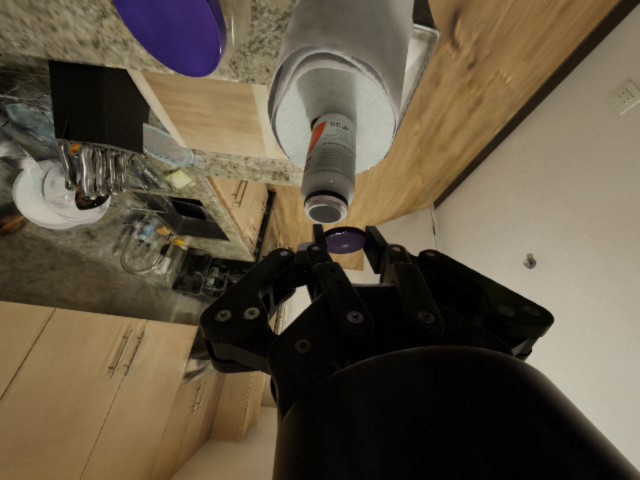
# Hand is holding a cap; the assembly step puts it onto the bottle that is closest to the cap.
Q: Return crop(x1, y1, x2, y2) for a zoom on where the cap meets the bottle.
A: crop(290, 170, 410, 290)
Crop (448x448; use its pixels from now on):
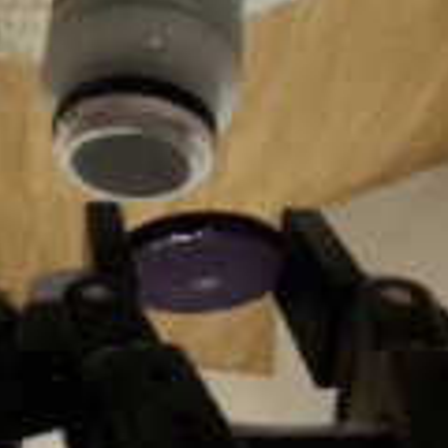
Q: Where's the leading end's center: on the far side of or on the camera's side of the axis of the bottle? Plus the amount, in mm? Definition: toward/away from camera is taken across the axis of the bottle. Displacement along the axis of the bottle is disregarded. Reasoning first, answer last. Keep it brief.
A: Leading end at (198, 257), bottle at (130, 168)
Gap along the axis ≈ 22.3 mm
Pushed straight on, it lands at (203, 169)
Its miss has a component of 4.9 px towards the camera
Scale that way ≈ 2.35 px/mm
Offset = 4.9 / 2.35 = 2.1 mm
So: Camera's side, 2.1 mm
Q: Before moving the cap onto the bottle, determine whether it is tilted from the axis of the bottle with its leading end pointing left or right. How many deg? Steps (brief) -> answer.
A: Leading end at (198, 257)
10 mm back along its center line: (201, 298)
If it were straight, that would be at (195, 299)
The difference has a component of 5.9 px right
At about 4.77 px/mm, that's 5.9 / 4.77 = 1.2 mm
Its tail end leans asin(1.2 / 10) = 7° that way, so its leading end points left
So: Left, 7°
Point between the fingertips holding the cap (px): (198, 242)
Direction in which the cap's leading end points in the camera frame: [-0.02, -0.88, 0.48]
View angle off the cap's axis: 61°
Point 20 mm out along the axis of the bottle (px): (122, 245)
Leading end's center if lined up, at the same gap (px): (121, 254)
